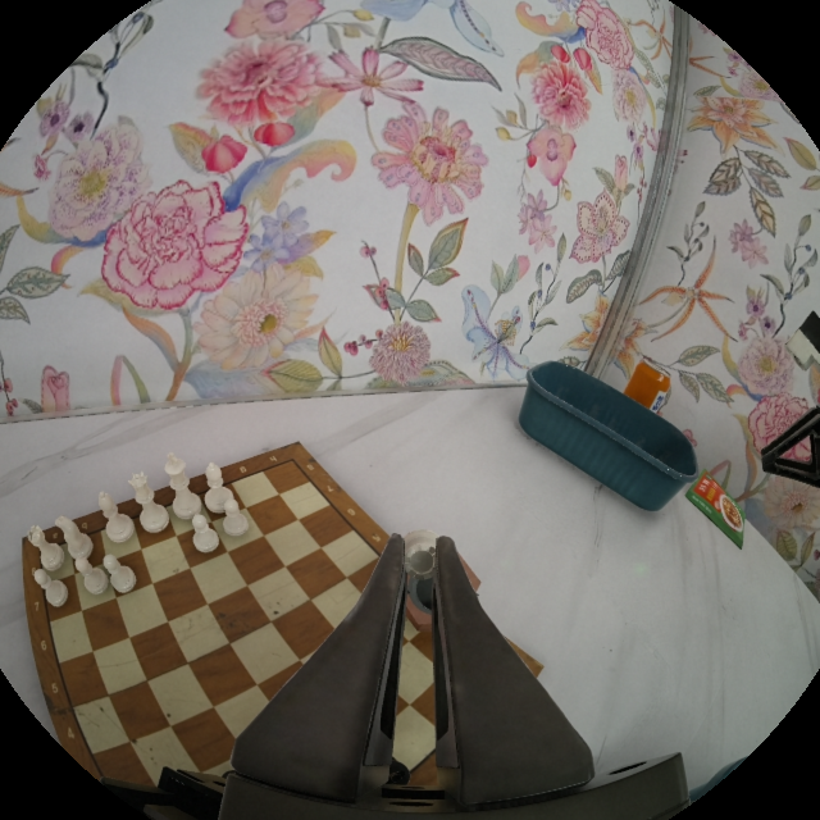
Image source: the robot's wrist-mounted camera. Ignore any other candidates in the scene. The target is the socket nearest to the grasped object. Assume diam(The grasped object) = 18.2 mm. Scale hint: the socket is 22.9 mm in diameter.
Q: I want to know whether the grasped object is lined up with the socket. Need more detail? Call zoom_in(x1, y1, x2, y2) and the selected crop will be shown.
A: zoom_in(340, 470, 500, 630)
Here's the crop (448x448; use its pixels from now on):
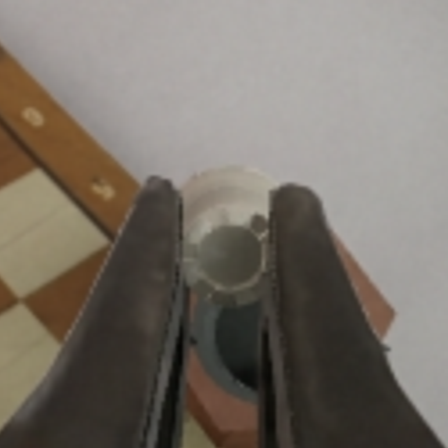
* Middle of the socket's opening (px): x=274, y=326
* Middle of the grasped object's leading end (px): x=230, y=232
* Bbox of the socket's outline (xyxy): [205, 260, 344, 392]
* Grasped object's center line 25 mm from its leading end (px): x=230, y=256
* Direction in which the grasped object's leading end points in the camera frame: [0.03, 0.32, 0.95]
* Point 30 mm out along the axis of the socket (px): x=258, y=306
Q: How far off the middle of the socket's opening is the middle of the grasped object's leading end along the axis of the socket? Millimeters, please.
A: Can't tell exactly from nearly end-on: probably 23 to 40 mm. A look from the side would settle it.
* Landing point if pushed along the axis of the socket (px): x=254, y=272
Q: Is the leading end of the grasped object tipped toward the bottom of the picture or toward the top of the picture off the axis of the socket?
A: Up
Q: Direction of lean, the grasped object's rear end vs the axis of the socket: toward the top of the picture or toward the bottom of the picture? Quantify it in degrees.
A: Down, 17 degrees
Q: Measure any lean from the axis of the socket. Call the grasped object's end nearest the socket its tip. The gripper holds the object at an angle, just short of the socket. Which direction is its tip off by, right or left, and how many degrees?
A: Left, 6 degrees
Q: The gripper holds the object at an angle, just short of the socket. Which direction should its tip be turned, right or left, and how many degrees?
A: Right, 6 degrees
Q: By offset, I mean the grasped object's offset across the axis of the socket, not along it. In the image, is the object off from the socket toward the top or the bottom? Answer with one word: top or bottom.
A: top
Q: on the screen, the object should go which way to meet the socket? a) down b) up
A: a
